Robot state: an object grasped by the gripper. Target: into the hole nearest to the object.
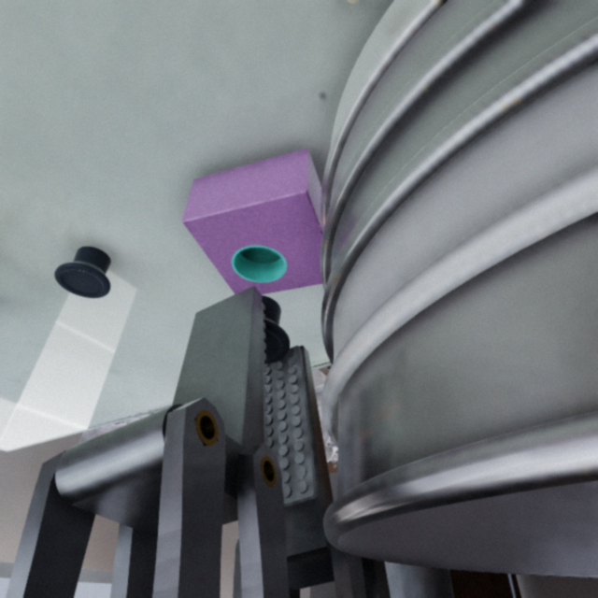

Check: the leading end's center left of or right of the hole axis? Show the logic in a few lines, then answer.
Leading end at (259, 309), hole at (259, 265)
Gap along the axis ≈ 22.2 mm
Pushed straight in, it lands at (264, 265)
Its miss has a component of 5.4 px right
Scale that way ≈ 2.44 px/mm
Offset = 5.4 / 2.44 = 2.2 mm
Answer: Right
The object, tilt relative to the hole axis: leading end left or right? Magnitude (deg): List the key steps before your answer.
Leading end at (259, 309)
10 mm back along its center line: (256, 330)
If it were straight, that would be at (257, 331)
The difference has a component of 0.9 px left
At about 2.78 px/mm, that's 0.9 / 2.78 = 0.3 mm
Its back end leans asin(0.3 / 10) = 2° that way, so its leading end points right
Answer: Right, 2°
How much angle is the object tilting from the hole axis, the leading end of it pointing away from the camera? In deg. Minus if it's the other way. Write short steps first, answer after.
Leading end at (259, 309)
10 mm back along its center line: (256, 330)
If it were straight, that would be at (257, 331)
The difference has a component of 1.6 px towards the camera
At about 1.47 px/mm, that's 1.6 / 1.47 = 1.1 mm
Its back end leans asin(1.1 / 10) = 6° that way, so its leading end points away from the camera
Answer: +6
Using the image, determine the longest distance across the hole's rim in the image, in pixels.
51 px
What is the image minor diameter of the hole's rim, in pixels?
33 px
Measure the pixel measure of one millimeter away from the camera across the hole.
1.6
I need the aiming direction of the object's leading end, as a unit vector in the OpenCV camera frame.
[0.05, -0.72, 0.69]
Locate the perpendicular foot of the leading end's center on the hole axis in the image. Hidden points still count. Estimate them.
(253, 308)
